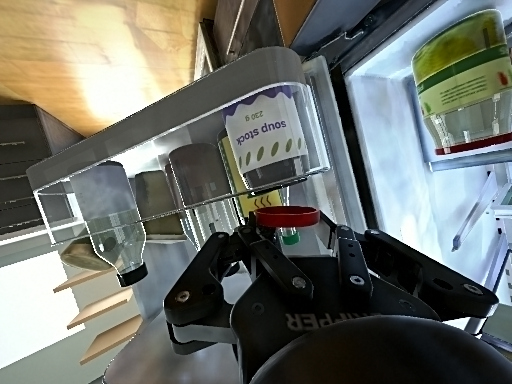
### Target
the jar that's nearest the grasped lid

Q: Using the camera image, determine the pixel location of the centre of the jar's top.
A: (279, 187)
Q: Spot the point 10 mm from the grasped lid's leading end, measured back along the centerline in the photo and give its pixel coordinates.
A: (285, 219)
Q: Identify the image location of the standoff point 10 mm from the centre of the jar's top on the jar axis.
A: (281, 196)
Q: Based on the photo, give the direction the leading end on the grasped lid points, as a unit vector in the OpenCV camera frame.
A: [-0.03, -1.00, -0.02]
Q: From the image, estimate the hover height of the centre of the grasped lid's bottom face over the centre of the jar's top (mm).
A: 23 mm
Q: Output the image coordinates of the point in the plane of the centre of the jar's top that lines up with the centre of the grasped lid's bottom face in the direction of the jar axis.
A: (279, 187)
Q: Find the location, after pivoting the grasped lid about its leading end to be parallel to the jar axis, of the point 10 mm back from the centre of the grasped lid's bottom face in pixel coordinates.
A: (287, 218)
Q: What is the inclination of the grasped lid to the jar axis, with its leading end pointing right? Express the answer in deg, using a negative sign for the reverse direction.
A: 13
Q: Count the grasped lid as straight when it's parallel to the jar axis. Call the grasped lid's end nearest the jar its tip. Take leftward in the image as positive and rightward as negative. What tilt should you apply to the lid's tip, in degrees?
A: 13°
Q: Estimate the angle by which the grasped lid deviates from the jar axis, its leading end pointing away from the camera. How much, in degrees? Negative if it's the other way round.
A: 4
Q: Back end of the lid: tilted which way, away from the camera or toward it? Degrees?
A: Toward the camera, 4°
